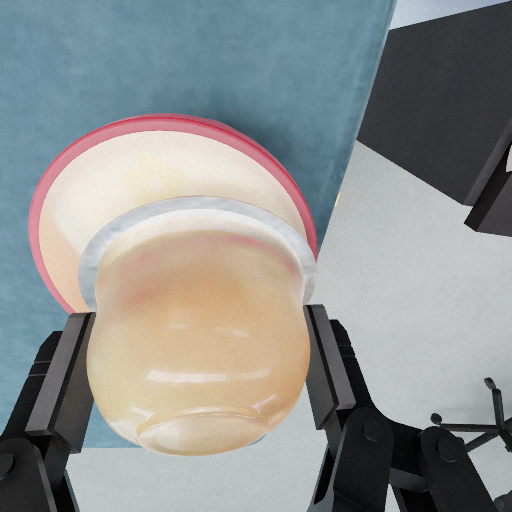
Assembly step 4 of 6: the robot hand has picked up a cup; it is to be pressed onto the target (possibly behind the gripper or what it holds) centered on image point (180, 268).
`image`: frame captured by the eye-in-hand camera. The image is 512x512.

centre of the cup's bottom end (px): (206, 297)
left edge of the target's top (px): (26, 239)
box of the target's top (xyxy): [26, 117, 318, 360]
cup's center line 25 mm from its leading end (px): (206, 351)
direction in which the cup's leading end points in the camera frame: [-0.11, -0.68, 0.73]
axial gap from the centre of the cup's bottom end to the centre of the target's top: 11.3 mm
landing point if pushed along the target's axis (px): (208, 280)
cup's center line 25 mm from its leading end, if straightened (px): (200, 343)
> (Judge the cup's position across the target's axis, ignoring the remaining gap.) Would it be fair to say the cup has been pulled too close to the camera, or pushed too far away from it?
pushed
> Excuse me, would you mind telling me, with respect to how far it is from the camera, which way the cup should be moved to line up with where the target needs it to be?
Nearer the camera
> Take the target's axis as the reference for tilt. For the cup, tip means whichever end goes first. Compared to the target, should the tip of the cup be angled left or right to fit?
Right.
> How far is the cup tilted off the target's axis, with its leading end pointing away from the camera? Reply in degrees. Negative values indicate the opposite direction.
-9.9
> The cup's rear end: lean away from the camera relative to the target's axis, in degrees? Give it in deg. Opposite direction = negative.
9.9
